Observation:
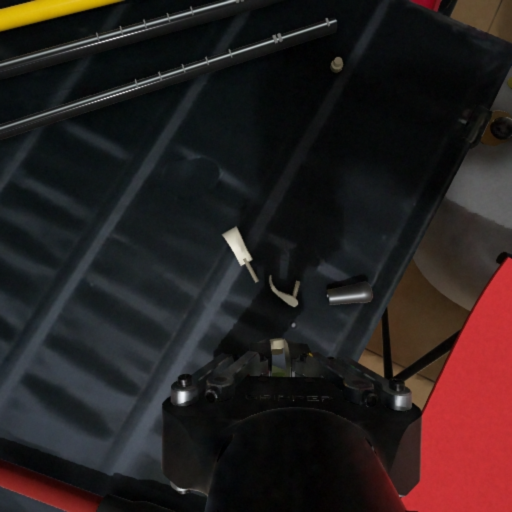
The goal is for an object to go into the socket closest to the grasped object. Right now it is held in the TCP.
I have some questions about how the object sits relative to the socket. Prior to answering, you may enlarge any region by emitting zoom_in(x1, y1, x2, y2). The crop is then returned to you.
zoom_in(230, 300, 330, 400)
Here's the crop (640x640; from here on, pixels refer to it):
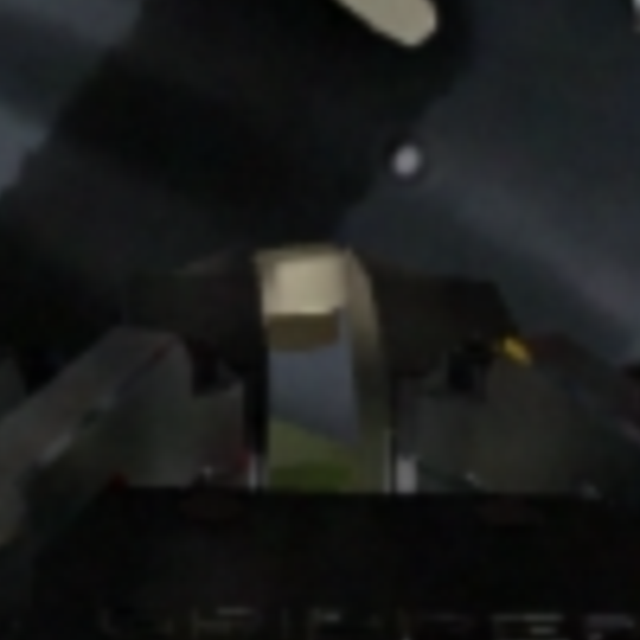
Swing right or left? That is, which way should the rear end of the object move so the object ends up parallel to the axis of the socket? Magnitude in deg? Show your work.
Leading end at [303, 345]
10 mm back along its center line: [292, 253]
If it were straight, that would be at [292, 253]
The difference has a component of 0.8 px right
At about 8.92 px/mm, that's 0.8 / 8.92 = 0.1 mm
Its rear end leans asin(0.1 / 10) = 1° that way, so its leading end points left
Answer: 1 deg left
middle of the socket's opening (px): [295, 480]
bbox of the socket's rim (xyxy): [233, 463, 358, 499]
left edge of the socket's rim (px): [232, 488]
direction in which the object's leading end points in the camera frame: [0.11, 0.98, -0.15]
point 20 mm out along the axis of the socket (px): [271, 289]
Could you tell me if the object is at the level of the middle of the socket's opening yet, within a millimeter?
no
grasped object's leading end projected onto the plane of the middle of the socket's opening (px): [318, 458]
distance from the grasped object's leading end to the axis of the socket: 8.5 mm
